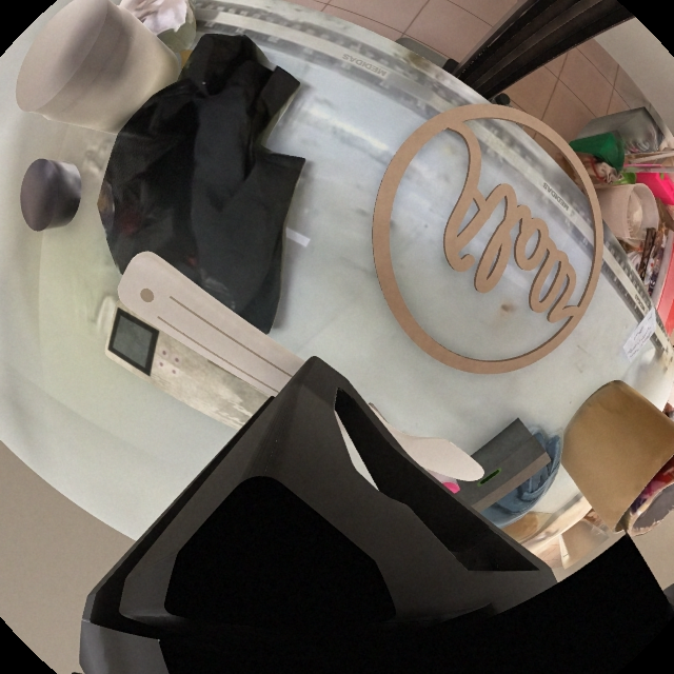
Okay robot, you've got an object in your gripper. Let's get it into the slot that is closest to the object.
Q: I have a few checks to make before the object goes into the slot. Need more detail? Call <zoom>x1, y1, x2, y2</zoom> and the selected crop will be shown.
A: <zoom>430, 420, 540, 530</zoom>
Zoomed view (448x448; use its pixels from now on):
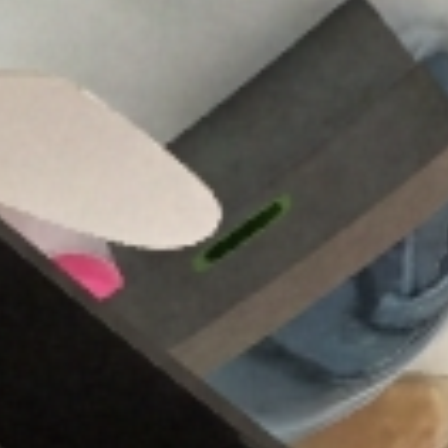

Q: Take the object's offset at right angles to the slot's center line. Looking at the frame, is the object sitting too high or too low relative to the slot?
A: Too low

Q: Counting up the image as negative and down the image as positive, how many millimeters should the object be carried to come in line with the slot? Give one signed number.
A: -9.2 mm

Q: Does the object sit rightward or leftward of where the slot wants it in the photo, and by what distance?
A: Rightward, 2.8 mm
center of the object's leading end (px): (202, 235)
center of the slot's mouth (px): (242, 233)
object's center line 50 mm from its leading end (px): (55, 159)
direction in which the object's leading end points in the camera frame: [0.70, 0.53, 0.49]
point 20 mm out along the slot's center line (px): (204, 209)
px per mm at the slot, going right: 5.6
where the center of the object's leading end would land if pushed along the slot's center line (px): (269, 274)
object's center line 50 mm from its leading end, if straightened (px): (56, 148)
